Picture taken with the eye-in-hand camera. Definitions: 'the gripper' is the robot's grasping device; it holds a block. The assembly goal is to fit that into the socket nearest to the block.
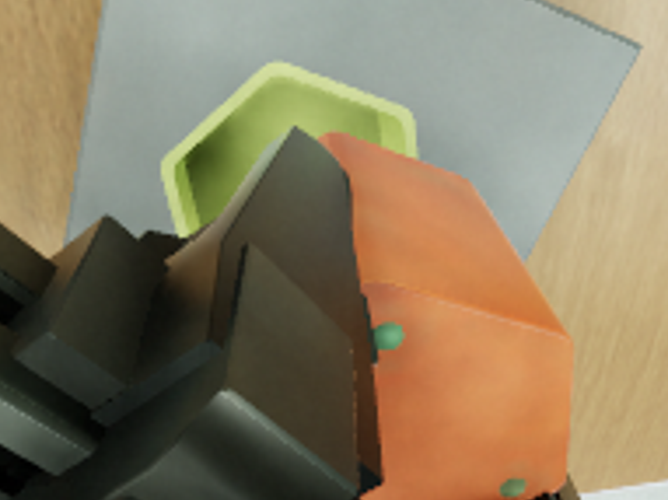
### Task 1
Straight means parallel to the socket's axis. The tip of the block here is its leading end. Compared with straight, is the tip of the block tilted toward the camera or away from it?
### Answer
The tip is tilted 2° away from the camera.
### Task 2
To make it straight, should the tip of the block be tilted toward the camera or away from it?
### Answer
The tip should be tilted 2° toward the camera.
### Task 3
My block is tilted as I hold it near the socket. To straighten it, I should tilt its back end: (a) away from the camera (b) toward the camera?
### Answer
a
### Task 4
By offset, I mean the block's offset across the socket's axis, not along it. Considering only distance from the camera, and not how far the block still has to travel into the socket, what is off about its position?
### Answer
It is too far from the camera
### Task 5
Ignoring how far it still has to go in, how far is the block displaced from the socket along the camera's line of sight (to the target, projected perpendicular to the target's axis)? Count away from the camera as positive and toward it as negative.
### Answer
+1.2 mm
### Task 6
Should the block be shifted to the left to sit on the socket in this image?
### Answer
Yes
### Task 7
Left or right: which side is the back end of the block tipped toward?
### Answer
Left
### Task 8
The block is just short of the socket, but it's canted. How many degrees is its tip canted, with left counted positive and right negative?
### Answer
-4°
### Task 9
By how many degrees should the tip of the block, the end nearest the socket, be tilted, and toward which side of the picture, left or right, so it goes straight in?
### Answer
4° to the left
